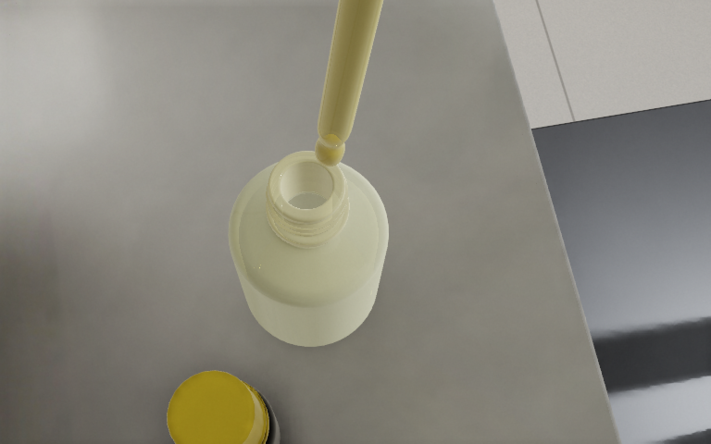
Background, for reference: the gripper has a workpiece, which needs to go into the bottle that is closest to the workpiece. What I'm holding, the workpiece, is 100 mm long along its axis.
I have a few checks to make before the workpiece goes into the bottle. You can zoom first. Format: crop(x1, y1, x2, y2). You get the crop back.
crop(210, 50, 410, 250)
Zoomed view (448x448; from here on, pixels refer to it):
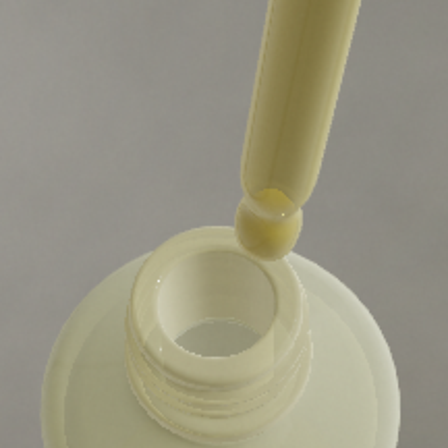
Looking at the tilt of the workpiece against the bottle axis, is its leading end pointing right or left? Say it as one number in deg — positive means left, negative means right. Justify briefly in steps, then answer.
Leading end at [263, 243]
30 mm back along its center line: [306, 38]
If it were straight, that would be at [266, 72]
The difference has a component of 40.8 px right
At about 12.98 px/mm, that's 40.8 / 12.98 = 3.1 mm
Its upper end leans asin(3.1 / 30) = 6° that way, so its leading end points left
=> +6
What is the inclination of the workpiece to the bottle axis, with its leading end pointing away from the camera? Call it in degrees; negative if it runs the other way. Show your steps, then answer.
Leading end at [263, 243]
30 mm back along its center line: [306, 38]
If it were straight, that would be at [266, 72]
The difference has a component of 36.7 px farther from the camera
At about 11.26 px/mm, that's 36.7 / 11.26 = 3.3 mm
Its upper end leans asin(3.3 / 30) = 6° that way, so its leading end points closer to the camera
=> -6
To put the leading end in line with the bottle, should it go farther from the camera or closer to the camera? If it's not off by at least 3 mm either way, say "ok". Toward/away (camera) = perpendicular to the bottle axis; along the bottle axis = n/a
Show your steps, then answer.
Leading end at [263, 243], bottle at [216, 301]
Gap along the axis ≈ 8.9 mm
Pushed straight in, it lands at [263, 283]
Its miss has a component of 18.1 px farther from the camera
Scale that way ≈ 9.46 px/mm
Offset = 18.1 / 9.46 = 1.9 mm
=> ok
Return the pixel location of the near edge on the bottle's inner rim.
[216, 356]
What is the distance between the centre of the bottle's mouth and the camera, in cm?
17.2 cm
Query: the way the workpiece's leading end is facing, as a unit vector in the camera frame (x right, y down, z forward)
[-0.14, 0.46, 0.88]
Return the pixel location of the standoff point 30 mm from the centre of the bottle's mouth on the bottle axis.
[209, 151]
